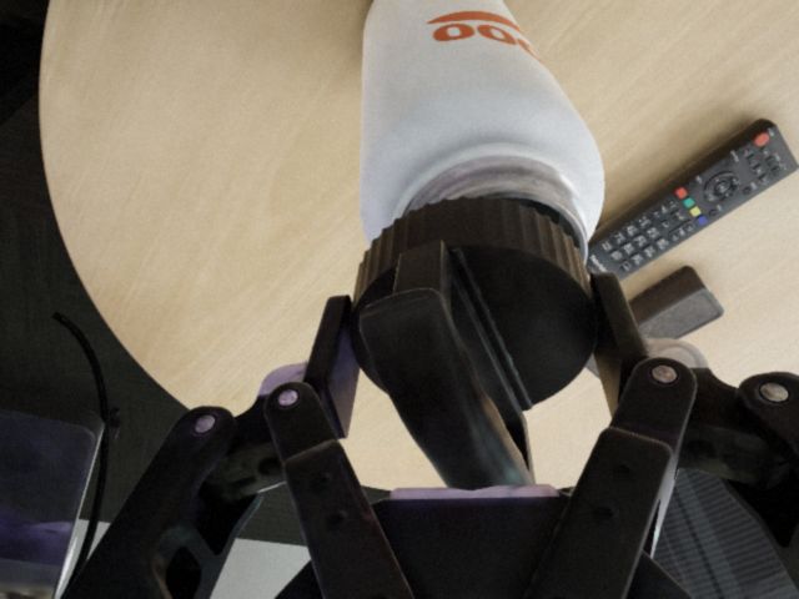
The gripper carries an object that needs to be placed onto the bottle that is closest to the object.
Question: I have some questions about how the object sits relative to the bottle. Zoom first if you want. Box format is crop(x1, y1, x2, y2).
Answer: crop(270, 110, 710, 550)
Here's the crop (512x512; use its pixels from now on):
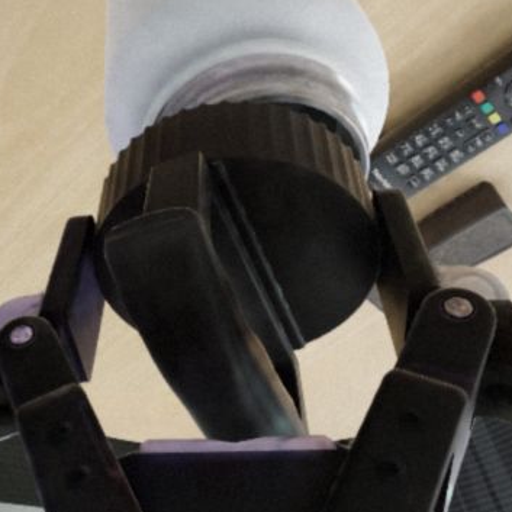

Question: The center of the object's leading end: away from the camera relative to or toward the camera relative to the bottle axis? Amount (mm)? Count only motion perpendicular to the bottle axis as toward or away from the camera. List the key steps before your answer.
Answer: Leading end at (231, 213), bottle at (265, 185)
Gap along the axis ≈ 13.0 mm
Pushed straight on, it lands at (225, 182)
Its miss has a component of 12.7 px toward the camera
Scale that way ≈ 2.77 px/mm
Offset = 12.7 / 2.77 = 4.6 mm
Answer: Toward, 4.6 mm

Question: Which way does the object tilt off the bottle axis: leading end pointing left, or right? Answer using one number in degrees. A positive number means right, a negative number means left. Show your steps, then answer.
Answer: Leading end at (231, 213)
50 mm back along its center line: (238, 375)
If it were straight, that would be at (264, 374)
The difference has a component of 25.3 px left
At about 4.92 px/mm, that's 25.3 / 4.92 = 5.1 mm
Its back end leans asin(5.1 / 50) = 6° that way, so its leading end points right
Answer: 6

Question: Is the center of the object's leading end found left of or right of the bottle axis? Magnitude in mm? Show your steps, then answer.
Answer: Leading end at (231, 213), bottle at (265, 185)
Gap along the axis ≈ 13.0 mm
Pushed straight on, it lands at (225, 182)
Its miss has a component of 38.1 px left
Scale that way ≈ 3.65 px/mm
Offset = 38.1 / 3.65 = 10.4 mm
Answer: Left, 10.4 mm
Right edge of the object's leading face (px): (368, 189)
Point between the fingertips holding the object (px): (230, 216)
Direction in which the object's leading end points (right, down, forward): [0.06, -0.67, 0.74]
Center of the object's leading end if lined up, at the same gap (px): (273, 216)
